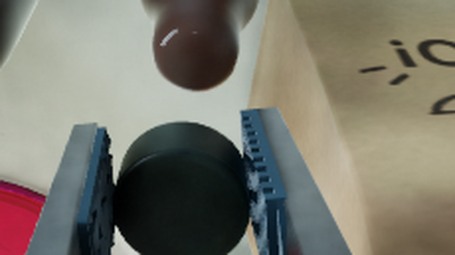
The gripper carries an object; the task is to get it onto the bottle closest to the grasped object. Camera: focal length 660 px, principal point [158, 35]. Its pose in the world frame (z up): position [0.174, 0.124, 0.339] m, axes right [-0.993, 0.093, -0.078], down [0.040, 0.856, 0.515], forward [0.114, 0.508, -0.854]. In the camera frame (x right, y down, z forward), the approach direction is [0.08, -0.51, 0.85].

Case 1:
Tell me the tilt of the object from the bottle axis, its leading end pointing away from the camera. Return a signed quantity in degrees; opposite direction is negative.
11
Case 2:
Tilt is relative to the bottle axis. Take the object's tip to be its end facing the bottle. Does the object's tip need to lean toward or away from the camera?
It needs to lean toward the camera.
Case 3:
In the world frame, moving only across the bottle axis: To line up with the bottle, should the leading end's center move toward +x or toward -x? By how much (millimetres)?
2 mm -x
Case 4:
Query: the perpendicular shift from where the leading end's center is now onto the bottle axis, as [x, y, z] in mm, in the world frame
[-1.7, -4.2, 0.0]
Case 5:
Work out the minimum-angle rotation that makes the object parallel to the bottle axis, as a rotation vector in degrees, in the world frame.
[-11, 0, 0]
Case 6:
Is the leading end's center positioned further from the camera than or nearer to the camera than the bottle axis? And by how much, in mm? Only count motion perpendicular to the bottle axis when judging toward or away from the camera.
4 mm further
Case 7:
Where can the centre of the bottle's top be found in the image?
[194, 62]
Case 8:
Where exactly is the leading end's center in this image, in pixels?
[183, 177]
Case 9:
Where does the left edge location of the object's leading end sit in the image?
[120, 172]
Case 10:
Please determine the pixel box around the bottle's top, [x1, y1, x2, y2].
[160, 32, 230, 91]
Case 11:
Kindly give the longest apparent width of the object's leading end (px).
128
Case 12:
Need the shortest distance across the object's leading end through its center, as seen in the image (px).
110
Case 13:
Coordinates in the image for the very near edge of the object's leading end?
[187, 120]
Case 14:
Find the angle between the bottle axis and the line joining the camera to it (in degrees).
33
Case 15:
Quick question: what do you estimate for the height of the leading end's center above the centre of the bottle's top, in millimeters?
45
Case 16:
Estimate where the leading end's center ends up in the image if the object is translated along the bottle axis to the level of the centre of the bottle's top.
[190, 74]
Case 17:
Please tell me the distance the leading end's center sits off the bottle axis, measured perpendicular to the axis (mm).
5
